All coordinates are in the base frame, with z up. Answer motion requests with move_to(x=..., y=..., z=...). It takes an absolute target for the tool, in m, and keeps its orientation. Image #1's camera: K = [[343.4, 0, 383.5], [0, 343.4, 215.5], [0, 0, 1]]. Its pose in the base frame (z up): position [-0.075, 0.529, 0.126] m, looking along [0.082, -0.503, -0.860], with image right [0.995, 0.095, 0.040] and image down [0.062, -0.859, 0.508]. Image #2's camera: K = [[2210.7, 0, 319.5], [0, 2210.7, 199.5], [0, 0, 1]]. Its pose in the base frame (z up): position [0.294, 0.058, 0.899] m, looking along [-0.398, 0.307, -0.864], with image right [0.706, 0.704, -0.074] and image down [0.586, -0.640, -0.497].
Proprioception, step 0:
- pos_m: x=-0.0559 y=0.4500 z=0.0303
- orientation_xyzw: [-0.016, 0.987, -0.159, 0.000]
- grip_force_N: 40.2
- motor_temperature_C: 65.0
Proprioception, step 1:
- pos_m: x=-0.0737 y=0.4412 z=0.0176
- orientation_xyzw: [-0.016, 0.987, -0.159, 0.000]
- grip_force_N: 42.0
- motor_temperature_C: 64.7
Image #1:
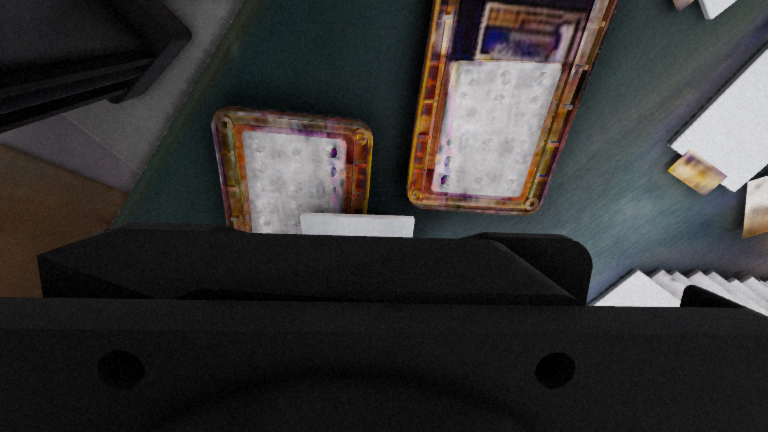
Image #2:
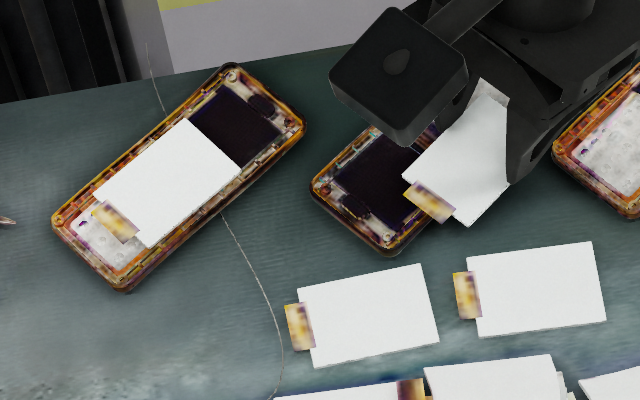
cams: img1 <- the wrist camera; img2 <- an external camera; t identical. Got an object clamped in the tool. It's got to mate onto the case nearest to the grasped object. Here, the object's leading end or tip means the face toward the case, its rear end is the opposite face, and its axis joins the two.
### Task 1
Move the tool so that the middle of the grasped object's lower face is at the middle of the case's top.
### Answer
move_to(x=-0.0989, y=0.4405, z=0.0109)
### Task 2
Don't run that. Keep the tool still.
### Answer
move_to(x=-0.0737, y=0.4412, z=0.0176)
